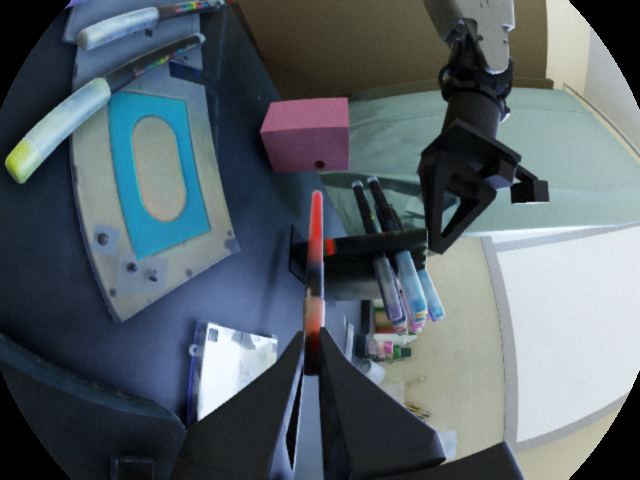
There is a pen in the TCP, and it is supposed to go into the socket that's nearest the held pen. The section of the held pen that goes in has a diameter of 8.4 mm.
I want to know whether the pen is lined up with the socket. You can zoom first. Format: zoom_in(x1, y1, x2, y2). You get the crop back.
zoom_in(270, 130, 380, 240)
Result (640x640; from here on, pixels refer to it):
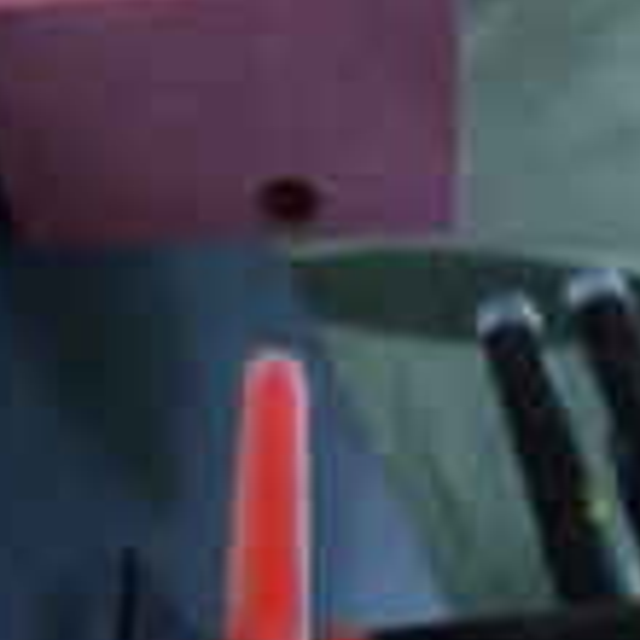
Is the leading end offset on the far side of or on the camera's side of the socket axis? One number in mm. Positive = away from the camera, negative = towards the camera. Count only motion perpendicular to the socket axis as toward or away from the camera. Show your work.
Leading end at (274, 366), socket at (288, 201)
Gap along the axis ≈ 32.5 mm
Pushed straight in, it lands at (287, 192)
Its miss has a component of 8.7 px towards the camera
Scale that way ≈ 4.72 px/mm
Offset = 8.7 / 4.72 = 1.8 mm
Final answer: -1.8
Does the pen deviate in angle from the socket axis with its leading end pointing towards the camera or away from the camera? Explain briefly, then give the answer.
If it were straight, the pen would be seen about 52° from end-on
It's seen about 38° from end-on
Its back end leans 52 - 38 = 14° towards the camera, so its leading end points away from the camera
Final answer: Away
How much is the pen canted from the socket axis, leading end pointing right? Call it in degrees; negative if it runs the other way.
-1
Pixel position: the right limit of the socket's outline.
(320, 203)
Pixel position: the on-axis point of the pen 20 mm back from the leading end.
(271, 467)
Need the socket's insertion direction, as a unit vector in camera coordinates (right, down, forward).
[0.05, -0.90, 0.44]
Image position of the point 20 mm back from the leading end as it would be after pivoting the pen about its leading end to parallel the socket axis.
(265, 493)
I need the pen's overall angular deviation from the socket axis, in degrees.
14
